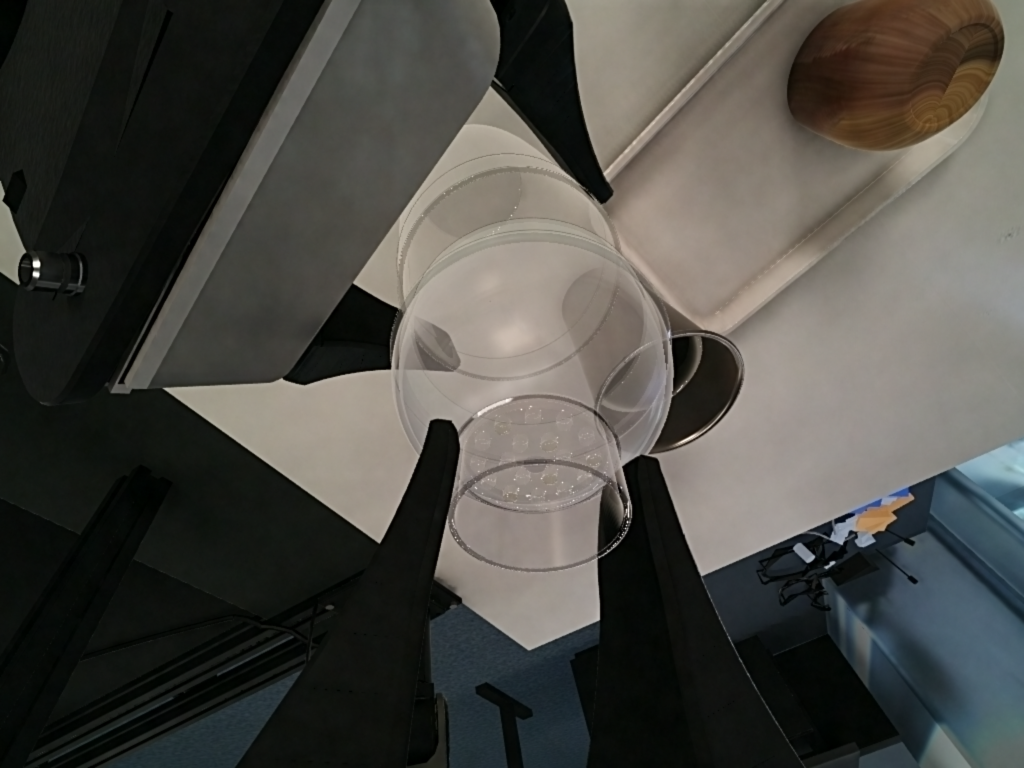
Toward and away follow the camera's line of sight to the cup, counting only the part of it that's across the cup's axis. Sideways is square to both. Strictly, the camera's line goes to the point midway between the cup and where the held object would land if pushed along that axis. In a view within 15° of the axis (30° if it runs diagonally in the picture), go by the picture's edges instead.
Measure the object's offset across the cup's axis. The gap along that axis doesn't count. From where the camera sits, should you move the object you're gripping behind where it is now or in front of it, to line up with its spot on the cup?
In front
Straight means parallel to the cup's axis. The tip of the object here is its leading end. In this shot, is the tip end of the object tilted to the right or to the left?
It's tilted to the right.
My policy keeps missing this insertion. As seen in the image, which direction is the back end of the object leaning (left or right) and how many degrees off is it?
Left, 10 degrees
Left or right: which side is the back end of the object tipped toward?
Left
